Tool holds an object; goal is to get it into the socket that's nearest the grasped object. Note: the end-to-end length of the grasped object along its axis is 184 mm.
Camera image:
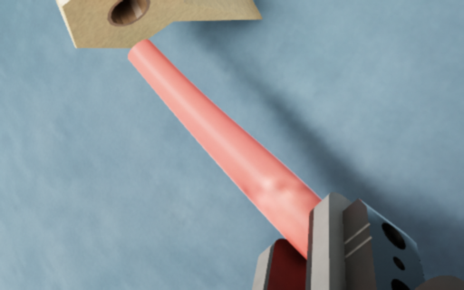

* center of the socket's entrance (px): (129, 10)
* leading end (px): (138, 49)
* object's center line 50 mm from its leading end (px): (261, 182)
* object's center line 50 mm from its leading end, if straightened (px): (213, 212)
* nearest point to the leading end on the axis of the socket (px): (143, 40)
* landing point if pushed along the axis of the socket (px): (125, 20)

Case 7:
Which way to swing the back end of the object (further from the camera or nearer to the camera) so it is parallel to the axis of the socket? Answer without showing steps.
nearer

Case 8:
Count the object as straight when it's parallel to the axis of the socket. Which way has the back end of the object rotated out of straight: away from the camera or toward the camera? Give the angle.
Away from the camera, 4.7°

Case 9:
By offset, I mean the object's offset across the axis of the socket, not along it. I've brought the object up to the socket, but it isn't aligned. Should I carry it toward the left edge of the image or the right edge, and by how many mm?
The right edge, 2.0 mm

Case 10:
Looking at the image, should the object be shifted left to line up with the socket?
No

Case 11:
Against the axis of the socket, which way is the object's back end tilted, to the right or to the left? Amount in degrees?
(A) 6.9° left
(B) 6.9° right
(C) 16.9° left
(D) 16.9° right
D

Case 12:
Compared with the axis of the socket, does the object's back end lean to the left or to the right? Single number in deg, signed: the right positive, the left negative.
+16.9

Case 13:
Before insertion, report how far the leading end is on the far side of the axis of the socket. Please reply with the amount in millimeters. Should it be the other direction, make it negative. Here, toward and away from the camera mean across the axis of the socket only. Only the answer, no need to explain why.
+3.4
